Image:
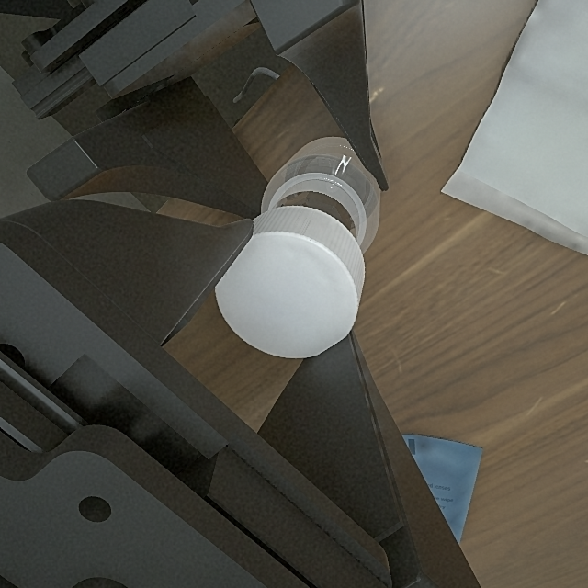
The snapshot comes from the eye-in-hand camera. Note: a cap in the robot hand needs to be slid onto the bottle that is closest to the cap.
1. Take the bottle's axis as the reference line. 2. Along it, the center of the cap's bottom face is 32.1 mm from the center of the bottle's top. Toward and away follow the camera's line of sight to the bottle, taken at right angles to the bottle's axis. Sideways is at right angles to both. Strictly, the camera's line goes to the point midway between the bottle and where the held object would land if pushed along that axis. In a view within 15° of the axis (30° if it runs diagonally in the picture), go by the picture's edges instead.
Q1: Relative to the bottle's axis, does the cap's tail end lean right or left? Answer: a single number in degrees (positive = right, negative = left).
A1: -1
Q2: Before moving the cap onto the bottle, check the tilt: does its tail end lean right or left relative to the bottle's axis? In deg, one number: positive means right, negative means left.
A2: -1
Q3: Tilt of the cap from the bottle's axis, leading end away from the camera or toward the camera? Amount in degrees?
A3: 5° toward
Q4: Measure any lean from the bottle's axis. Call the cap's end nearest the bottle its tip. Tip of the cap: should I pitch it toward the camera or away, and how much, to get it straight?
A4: Away, 5°
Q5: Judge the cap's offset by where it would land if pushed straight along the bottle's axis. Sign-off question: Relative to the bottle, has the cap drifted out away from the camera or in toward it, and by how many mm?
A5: In toward the camera, 1.9 mm
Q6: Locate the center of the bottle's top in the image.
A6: (310, 235)
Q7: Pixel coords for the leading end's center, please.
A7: (298, 268)
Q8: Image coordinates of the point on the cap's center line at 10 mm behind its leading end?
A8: (291, 285)
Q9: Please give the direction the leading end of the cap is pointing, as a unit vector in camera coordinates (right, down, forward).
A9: [0.21, -0.50, 0.84]
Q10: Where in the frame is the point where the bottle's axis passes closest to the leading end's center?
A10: (294, 272)
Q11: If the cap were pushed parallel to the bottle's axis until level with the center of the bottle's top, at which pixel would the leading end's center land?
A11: (314, 231)
